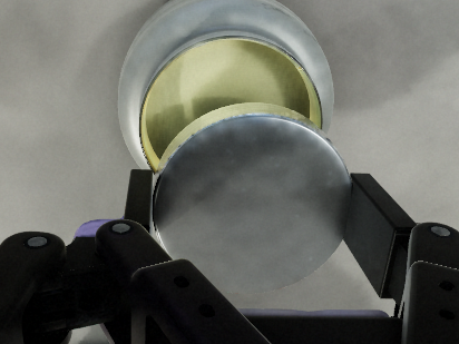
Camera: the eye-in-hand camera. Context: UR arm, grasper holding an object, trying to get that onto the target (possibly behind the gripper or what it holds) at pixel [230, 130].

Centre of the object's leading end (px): (247, 194)
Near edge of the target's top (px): (207, 38)
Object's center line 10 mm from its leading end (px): (251, 208)
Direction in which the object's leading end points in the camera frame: [0.00, -0.40, 0.91]
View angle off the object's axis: 26°
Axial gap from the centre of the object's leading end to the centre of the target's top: 0.7 mm
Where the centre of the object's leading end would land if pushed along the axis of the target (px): (247, 193)
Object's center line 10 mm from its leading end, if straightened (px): (251, 208)
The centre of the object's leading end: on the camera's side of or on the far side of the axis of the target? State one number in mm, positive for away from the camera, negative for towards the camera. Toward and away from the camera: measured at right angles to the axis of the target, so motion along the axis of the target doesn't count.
23.5
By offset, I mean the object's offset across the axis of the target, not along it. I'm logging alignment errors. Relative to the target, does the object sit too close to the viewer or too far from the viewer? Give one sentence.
It sits too far from the viewer.
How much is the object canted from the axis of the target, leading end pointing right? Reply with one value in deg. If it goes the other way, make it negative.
-1
